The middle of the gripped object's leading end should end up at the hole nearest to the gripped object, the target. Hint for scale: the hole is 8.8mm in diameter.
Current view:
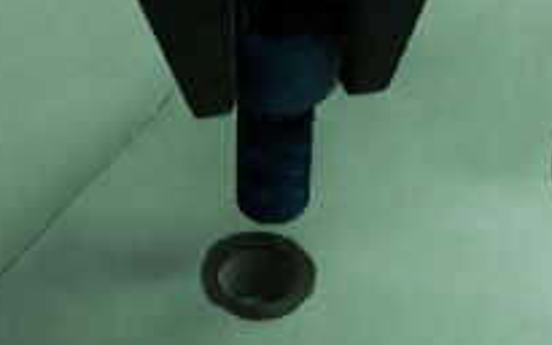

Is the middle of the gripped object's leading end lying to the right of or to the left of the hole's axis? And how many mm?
Right, 1.5 mm
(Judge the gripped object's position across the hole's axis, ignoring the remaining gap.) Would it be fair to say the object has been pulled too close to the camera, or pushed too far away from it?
pushed
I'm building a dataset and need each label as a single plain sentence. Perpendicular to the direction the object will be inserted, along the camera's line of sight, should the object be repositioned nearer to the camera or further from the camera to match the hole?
It should be repositioned nearer to the camera.
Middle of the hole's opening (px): (258, 274)
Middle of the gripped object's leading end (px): (272, 200)
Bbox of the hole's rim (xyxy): [218, 244, 298, 305]
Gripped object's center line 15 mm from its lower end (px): (275, 106)
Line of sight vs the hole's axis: 38.6°
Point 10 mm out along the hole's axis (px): (258, 216)
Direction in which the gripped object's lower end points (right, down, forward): [-0.18, 0.63, 0.76]
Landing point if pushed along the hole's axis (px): (272, 248)
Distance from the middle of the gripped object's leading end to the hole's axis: 4.1 mm
